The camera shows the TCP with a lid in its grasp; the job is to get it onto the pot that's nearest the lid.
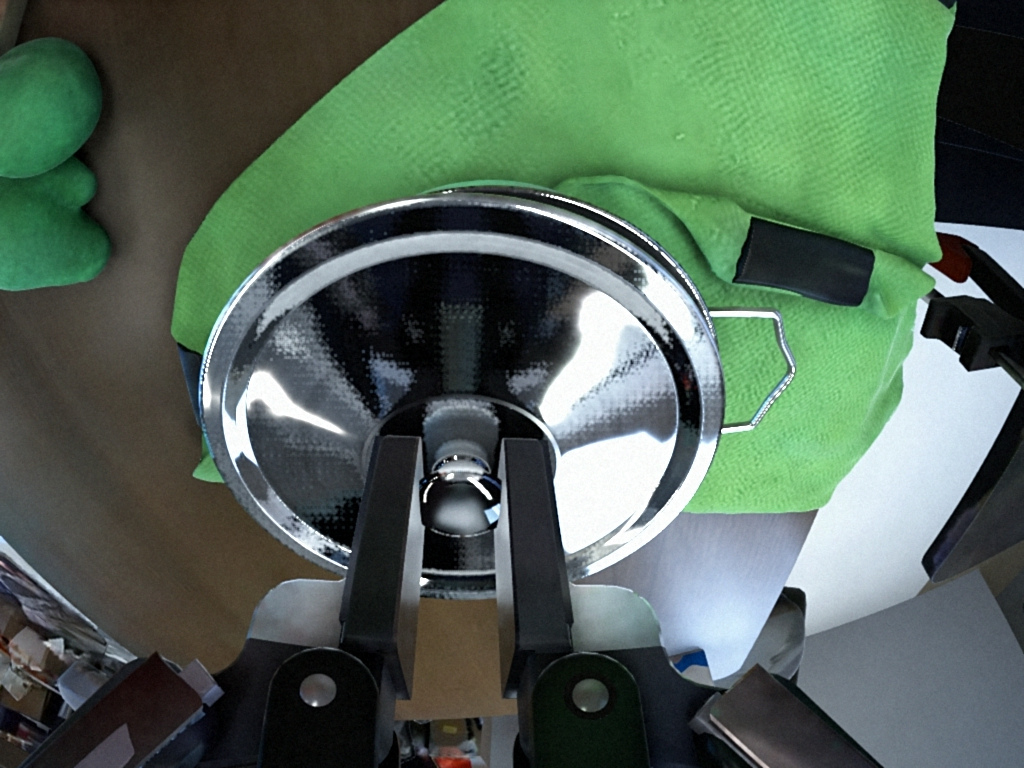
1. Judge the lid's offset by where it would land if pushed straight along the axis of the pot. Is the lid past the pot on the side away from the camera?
No
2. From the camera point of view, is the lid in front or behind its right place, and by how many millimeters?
In front, 5 mm
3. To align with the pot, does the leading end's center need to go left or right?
Right
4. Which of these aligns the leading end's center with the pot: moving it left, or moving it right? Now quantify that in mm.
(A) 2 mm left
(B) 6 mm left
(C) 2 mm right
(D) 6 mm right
D
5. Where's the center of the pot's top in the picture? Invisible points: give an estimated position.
[493, 424]
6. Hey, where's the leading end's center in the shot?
[461, 457]
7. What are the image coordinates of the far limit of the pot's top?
[492, 558]
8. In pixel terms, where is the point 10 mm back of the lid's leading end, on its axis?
[461, 499]
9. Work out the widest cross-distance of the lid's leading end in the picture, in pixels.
518 px
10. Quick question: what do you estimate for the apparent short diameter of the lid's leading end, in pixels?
399 px
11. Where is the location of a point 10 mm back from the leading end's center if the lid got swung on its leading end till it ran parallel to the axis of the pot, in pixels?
[460, 499]
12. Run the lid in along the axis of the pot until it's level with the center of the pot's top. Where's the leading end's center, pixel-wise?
[462, 405]
